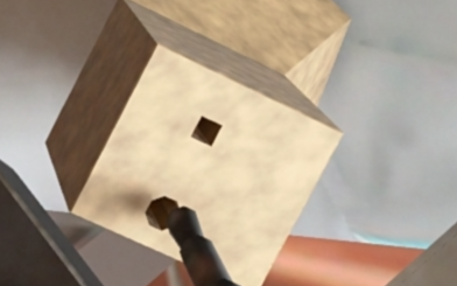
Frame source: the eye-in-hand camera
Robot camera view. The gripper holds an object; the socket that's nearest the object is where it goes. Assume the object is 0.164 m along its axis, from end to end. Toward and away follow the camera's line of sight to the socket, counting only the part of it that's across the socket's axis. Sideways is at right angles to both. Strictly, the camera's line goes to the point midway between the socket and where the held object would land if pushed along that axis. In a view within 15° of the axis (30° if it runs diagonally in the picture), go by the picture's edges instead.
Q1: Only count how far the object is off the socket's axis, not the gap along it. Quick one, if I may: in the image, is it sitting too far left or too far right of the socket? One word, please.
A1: right
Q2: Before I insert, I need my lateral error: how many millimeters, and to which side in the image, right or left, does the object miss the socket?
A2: 2.7 mm, right
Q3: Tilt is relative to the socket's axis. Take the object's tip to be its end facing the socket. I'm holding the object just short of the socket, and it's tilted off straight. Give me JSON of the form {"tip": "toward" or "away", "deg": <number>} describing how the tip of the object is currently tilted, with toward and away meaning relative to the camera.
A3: {"tip": "away", "deg": 2}
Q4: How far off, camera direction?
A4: 1.5 mm too close to the camera.
